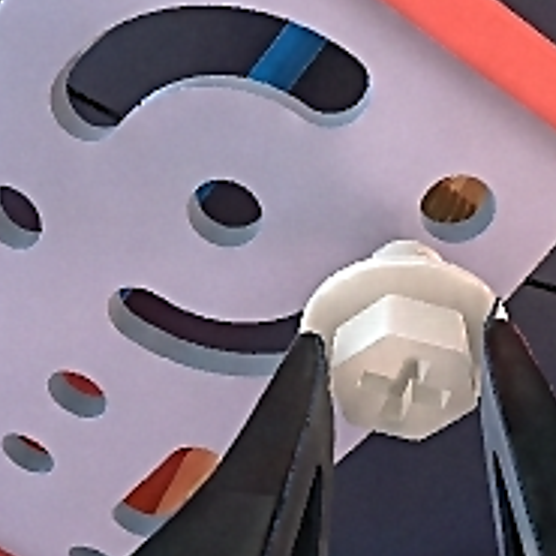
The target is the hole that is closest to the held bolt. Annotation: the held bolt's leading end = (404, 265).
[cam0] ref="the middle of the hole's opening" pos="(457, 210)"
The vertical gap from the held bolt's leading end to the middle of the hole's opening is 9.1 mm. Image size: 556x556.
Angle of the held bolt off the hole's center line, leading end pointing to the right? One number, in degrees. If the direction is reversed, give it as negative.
5
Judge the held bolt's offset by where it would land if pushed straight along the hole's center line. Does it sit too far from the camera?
Yes.
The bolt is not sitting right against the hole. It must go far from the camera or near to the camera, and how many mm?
Near to the camera, by 4.7 mm.
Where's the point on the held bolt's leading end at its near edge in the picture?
(396, 237)
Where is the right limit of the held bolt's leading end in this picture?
(437, 259)
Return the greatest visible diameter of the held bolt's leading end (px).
68
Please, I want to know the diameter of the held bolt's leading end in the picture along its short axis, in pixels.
56
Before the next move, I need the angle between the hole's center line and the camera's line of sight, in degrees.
27
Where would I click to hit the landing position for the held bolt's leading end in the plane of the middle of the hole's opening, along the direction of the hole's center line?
(400, 244)
